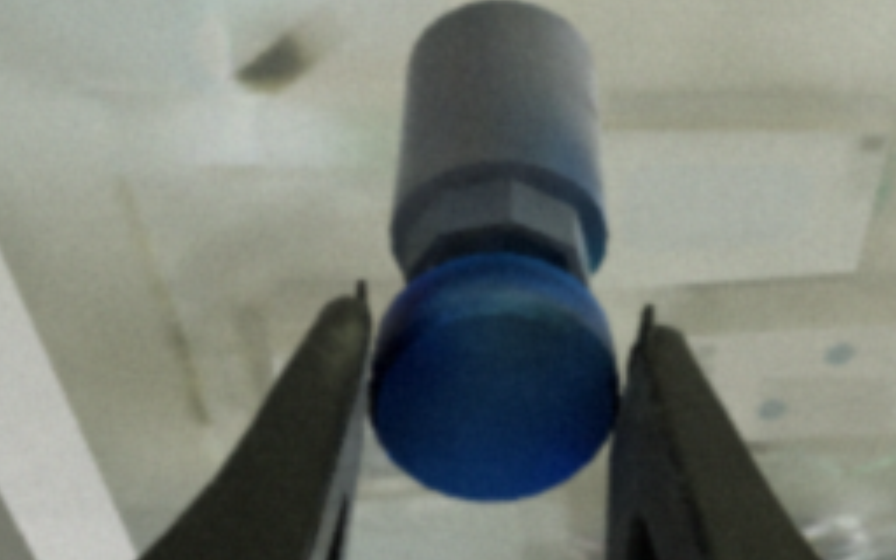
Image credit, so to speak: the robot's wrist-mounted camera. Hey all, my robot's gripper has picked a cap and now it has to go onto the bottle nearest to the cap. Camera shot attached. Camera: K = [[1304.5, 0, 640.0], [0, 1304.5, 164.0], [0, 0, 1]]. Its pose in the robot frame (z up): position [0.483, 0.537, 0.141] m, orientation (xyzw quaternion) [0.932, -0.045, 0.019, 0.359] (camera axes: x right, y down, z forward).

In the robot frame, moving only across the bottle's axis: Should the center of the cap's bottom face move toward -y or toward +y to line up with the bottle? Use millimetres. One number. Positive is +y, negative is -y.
3

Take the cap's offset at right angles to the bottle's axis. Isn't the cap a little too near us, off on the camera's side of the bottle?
No

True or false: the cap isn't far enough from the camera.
False

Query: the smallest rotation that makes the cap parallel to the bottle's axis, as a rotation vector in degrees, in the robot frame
[15, -4, 0]
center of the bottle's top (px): [498, 287]

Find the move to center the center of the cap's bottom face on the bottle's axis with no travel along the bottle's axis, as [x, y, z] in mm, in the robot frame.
[0.8, 3.1, 0.0]

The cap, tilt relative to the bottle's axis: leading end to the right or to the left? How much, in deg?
left, 1 degree

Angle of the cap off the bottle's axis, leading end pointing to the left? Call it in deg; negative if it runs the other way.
1
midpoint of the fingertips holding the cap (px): [498, 350]
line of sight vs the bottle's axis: 47 degrees
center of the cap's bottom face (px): [494, 355]
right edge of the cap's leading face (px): [613, 354]
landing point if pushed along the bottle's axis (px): [495, 307]
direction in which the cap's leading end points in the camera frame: [-0.11, -0.45, 0.88]

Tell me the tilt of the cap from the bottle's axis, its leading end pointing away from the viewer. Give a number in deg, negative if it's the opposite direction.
15
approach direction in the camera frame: [-0.07, -0.67, 0.74]
